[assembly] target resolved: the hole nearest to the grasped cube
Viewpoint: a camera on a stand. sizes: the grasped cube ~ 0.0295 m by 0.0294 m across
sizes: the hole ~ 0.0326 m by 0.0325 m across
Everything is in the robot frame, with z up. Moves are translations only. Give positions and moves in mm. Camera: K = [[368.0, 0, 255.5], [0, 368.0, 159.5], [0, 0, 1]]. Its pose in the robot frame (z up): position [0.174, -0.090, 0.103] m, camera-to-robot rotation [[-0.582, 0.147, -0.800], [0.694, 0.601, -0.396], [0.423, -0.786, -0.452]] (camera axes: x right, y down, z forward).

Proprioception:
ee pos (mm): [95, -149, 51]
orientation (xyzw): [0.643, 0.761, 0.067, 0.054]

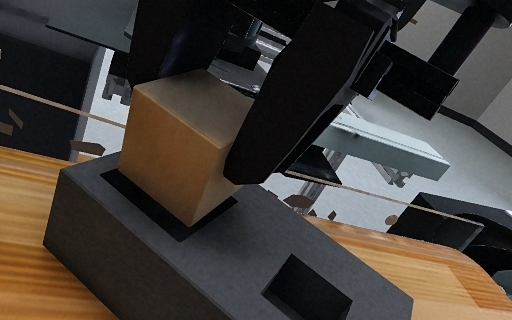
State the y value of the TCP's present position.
-149 mm
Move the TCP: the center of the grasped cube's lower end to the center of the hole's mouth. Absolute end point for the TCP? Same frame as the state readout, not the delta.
[98, -149, 48]
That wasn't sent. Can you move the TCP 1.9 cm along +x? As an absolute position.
[114, -149, 51]
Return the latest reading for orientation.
[0.643, 0.761, 0.067, 0.054]
